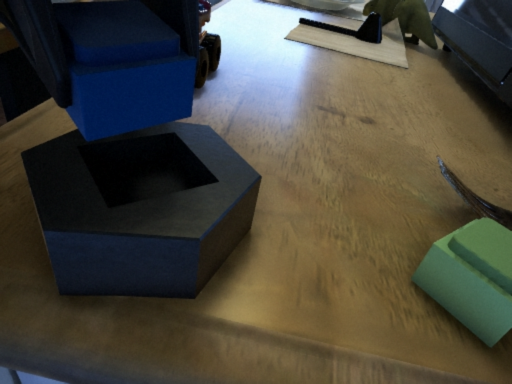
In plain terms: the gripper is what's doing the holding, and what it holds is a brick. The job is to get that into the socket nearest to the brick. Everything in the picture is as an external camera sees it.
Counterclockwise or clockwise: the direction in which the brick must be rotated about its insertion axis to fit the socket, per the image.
clockwise
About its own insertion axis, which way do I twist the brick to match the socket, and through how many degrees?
Clockwise, through 5 degrees.
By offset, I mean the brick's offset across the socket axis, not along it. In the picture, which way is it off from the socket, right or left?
left
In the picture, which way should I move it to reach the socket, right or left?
right
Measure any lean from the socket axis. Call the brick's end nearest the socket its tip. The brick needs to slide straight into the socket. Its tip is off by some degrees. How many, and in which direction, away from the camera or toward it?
9 degrees, away from the camera.
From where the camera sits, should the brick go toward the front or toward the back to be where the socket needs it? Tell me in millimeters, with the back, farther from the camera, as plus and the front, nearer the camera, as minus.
-5 mm
